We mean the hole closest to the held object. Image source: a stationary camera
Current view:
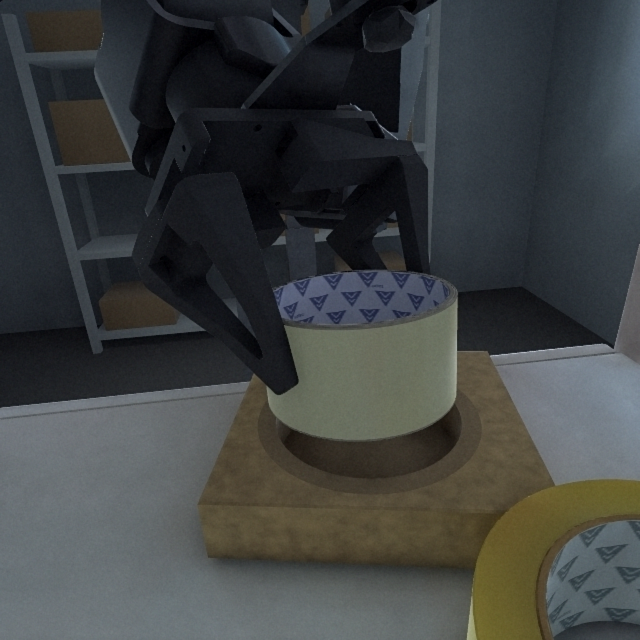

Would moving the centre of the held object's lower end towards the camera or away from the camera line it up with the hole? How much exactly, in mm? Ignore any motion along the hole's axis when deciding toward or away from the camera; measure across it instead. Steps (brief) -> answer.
Leading end at (360, 389), hole at (366, 414)
Gap along the axis ≈ 17.5 mm
Pushed straight in, it lands at (361, 422)
Its miss has a component of 8.2 px towards the camera
Scale that way ≈ 1.26 px/mm
Offset = 8.2 / 1.26 = 6.5 mm
=> away, 6.5 mm
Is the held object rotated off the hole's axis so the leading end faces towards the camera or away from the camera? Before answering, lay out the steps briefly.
If it were straight, the held object would be seen about 58° from end-on
It's seen about 62° from end-on
Its upper end leans 62 - 58 = 4° away from the camera, so its leading end points towards the camera
=> towards
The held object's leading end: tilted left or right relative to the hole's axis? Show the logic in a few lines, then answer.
Leading end at (360, 389)
30 mm back along its center line: (356, 327)
If it were straight, that would be at (359, 329)
The difference has a component of 2.7 px left
At about 2.36 px/mm, that's 2.7 / 2.36 = 1.1 mm
Its upper end leans asin(1.1 / 30) = 2° that way, so its leading end points right
=> right
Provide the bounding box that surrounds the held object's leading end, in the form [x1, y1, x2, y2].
[268, 353, 456, 442]
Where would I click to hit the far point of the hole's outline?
(365, 369)
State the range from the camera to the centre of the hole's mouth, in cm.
23.0 cm
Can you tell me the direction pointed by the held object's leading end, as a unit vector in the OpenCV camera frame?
[0.08, 0.94, 0.32]
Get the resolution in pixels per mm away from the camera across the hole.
1.2
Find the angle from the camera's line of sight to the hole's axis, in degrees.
55°
